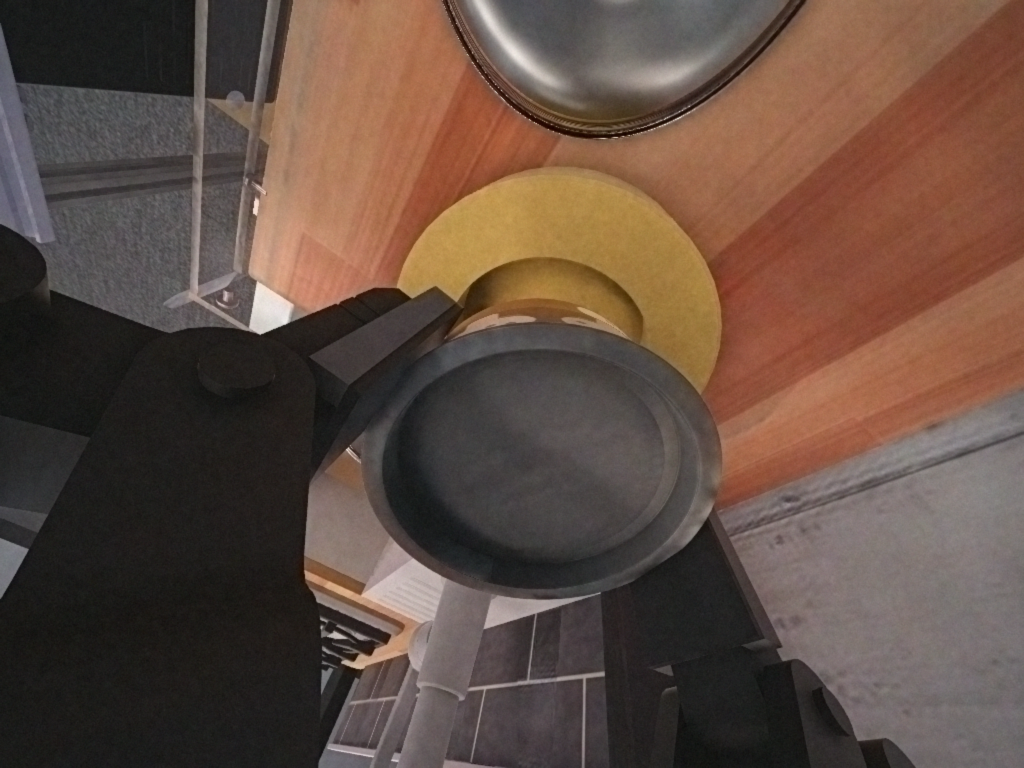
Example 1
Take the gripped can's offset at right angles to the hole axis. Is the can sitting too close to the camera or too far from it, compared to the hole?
Too far
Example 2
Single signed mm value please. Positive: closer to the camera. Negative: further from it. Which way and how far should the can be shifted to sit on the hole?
1
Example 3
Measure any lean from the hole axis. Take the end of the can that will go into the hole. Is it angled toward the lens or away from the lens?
Away from the lens
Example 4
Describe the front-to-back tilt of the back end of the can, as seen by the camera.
Leaning toward the camera
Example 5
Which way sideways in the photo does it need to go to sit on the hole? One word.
left
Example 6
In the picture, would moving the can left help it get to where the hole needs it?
Yes
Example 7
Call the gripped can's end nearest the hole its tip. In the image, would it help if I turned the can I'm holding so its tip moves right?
Yes
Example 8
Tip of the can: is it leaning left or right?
Left.
